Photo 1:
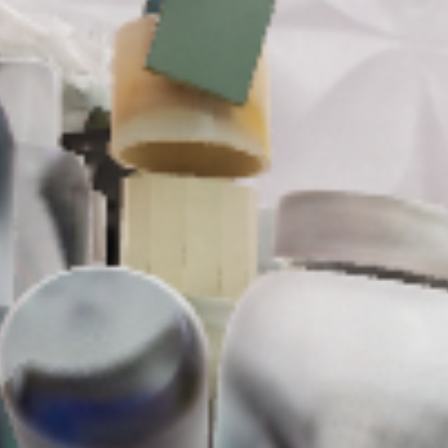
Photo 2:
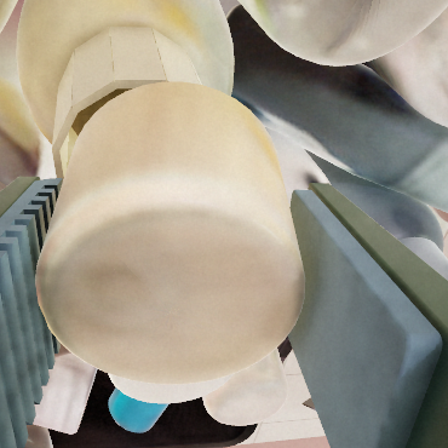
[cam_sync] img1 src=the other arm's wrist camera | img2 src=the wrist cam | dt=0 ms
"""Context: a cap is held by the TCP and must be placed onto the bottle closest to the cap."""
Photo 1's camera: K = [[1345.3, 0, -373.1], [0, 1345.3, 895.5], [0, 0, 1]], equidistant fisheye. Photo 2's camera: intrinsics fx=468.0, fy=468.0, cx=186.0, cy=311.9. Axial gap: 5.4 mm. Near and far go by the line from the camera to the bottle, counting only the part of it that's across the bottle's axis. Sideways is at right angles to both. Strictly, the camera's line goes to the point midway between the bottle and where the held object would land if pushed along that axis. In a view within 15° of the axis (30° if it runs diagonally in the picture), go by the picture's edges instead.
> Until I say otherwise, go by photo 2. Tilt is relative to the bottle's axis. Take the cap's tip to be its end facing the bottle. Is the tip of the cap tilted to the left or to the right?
The tip is tilted to the right.
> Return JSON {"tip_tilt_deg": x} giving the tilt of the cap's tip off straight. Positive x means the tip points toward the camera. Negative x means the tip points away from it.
{"tip_tilt_deg": -2}
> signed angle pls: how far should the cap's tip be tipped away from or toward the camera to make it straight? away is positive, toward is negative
-2°
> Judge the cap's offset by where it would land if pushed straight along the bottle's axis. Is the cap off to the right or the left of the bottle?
It's off to the right.
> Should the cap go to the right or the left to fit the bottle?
It should go to the left.
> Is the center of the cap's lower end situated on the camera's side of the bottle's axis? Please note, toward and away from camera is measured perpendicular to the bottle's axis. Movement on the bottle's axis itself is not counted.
No
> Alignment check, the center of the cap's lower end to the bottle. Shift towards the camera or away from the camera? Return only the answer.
Towards
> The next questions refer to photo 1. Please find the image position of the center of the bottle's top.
[191, 184]
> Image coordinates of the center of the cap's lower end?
[191, 160]
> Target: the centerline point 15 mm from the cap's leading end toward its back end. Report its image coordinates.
[190, 103]
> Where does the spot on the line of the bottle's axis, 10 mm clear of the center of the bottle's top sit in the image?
[192, 145]
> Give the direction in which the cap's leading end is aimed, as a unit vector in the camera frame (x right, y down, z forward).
[-0.03, 0.95, 0.30]
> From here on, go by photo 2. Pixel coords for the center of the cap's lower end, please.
[175, 189]
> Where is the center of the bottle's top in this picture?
[142, 169]
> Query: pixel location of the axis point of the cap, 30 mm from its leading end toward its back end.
[174, 300]
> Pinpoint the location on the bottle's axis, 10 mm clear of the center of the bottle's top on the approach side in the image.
[146, 197]
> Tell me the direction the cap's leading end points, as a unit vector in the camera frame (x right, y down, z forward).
[-0.01, -0.72, 0.69]
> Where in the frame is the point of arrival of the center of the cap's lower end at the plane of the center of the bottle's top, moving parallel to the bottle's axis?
[172, 174]
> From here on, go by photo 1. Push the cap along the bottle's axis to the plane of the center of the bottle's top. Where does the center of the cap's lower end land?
[190, 181]
